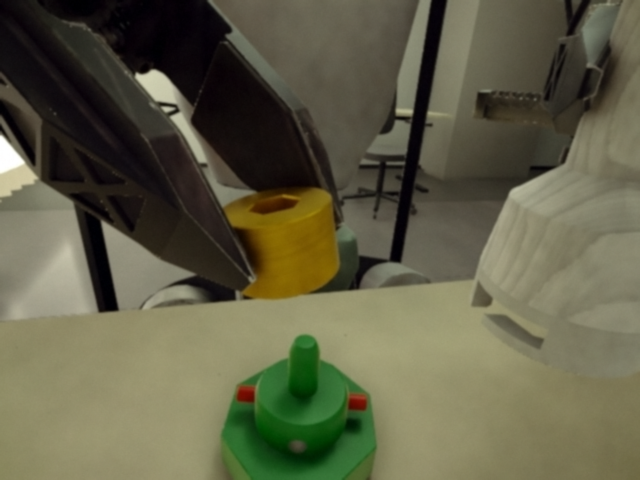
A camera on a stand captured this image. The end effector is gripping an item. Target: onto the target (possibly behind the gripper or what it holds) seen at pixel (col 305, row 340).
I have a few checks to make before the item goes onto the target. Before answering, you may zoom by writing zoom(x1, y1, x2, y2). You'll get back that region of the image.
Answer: zoom(180, 170, 390, 380)
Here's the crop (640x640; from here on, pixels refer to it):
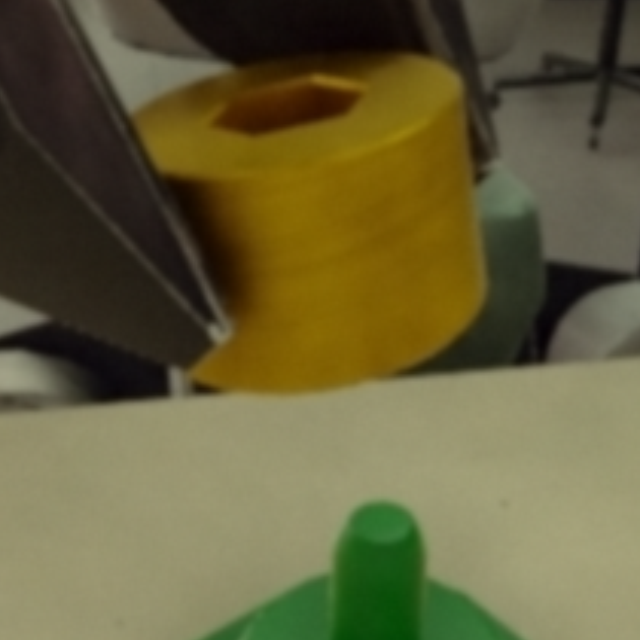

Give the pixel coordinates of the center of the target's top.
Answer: [382, 520]

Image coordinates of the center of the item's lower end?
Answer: [325, 303]

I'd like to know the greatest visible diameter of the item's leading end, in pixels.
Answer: 328 px

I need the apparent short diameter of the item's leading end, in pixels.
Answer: 156 px

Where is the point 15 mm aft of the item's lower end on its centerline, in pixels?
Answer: [290, 129]

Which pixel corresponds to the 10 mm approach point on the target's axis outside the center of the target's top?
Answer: [387, 429]

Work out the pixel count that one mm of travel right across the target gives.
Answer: 10.9

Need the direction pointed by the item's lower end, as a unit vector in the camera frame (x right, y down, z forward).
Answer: [0.13, 0.90, 0.41]

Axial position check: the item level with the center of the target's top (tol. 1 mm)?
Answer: No

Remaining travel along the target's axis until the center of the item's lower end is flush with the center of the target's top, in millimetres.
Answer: 23.4 mm

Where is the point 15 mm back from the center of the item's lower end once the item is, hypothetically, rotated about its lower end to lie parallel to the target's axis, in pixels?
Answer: [330, 126]

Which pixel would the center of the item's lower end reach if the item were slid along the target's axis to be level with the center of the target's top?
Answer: [319, 534]

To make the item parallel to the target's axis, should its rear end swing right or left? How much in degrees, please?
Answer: Right, 11°

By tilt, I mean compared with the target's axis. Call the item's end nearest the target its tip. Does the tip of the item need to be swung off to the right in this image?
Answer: No.

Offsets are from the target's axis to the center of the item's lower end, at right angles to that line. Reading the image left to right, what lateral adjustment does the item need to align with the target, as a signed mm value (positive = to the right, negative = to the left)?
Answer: +5.6 mm

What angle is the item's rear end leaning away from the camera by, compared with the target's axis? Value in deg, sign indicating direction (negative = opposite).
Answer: -1

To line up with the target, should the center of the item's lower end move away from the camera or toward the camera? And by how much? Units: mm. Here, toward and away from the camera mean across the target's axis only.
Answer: Away, 2.1 mm

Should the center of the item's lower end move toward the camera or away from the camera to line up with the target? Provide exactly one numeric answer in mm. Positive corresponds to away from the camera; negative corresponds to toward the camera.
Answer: 2.1

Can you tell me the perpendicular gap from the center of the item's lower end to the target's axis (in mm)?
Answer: 6.0 mm
